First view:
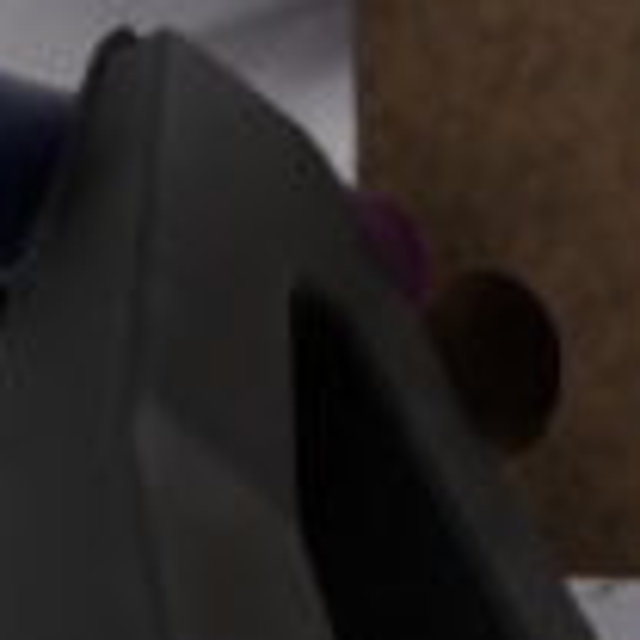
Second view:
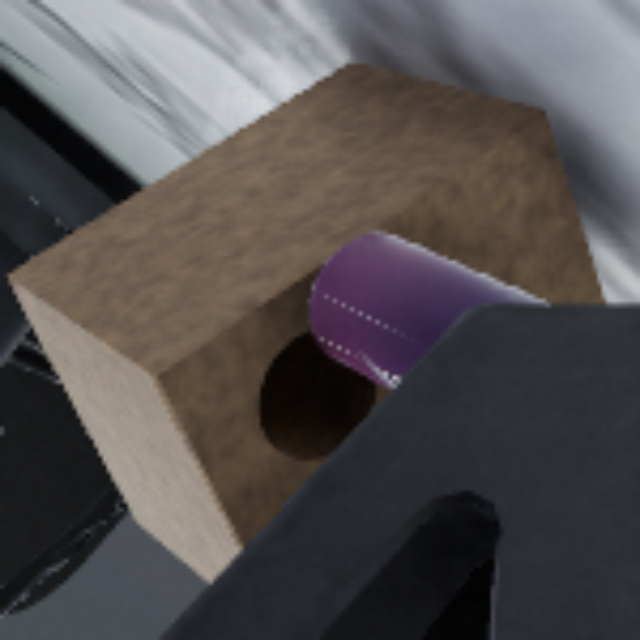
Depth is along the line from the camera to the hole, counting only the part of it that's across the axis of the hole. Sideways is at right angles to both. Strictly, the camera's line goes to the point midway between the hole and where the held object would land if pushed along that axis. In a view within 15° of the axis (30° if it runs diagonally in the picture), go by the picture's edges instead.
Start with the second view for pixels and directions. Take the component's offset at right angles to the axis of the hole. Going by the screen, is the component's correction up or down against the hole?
The correction is down on the screen.
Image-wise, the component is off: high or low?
High
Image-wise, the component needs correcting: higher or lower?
Lower
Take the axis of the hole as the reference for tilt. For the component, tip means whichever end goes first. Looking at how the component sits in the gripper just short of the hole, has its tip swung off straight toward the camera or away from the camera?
Its tip has swung 6.4° toward the camera.
